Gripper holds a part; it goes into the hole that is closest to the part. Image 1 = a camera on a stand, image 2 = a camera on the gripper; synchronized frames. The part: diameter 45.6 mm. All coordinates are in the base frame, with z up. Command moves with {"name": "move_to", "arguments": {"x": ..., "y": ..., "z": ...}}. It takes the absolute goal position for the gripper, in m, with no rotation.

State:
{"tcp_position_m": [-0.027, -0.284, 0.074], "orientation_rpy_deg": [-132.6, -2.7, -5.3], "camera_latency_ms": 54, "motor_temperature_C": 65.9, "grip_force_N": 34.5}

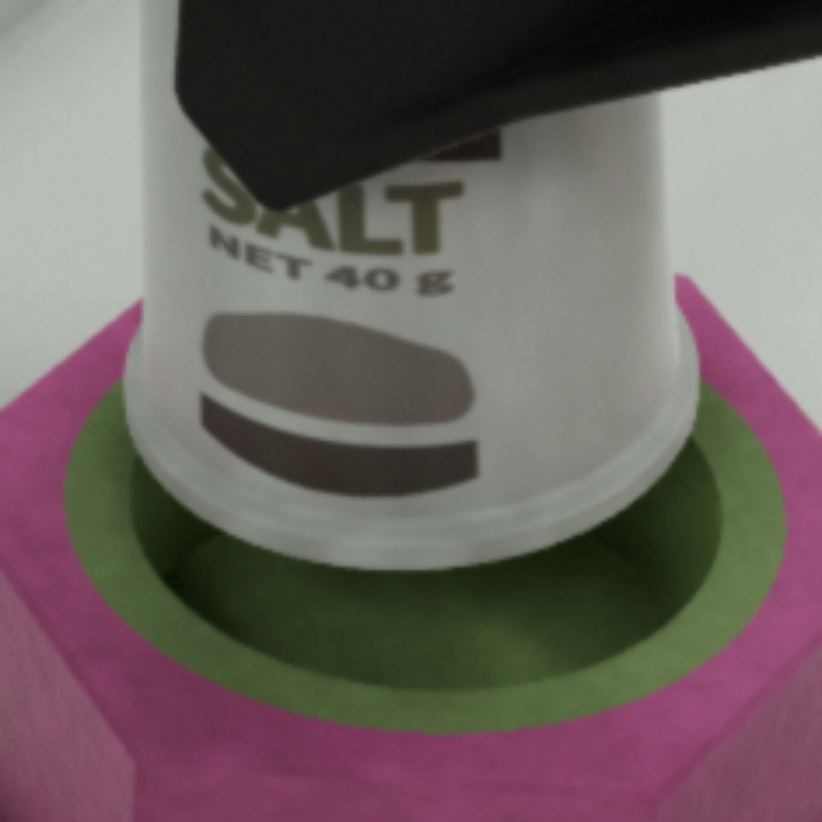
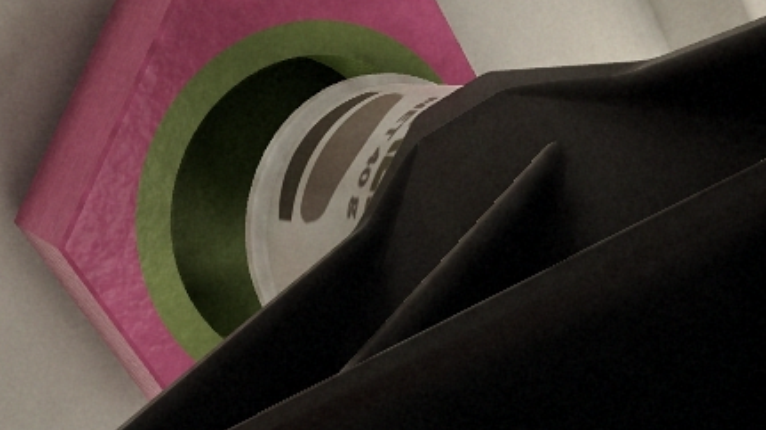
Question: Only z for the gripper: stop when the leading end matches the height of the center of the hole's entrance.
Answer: {"name": "move_to", "arguments": {"x": -0.027, "y": -0.284, "z": 0.070}}

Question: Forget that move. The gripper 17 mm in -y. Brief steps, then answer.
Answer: Now at [-0.027, -0.284, 0.074]
Move by [0.000, -0.017, 0.000]
x: -0.027 + 0.000 = -0.027
y: -0.284 - 0.017 = -0.301
z: 0.074 + 0.000 = 0.074
Answer: {"name": "move_to", "arguments": {"x": -0.027, "y": -0.301, "z": 0.074}}
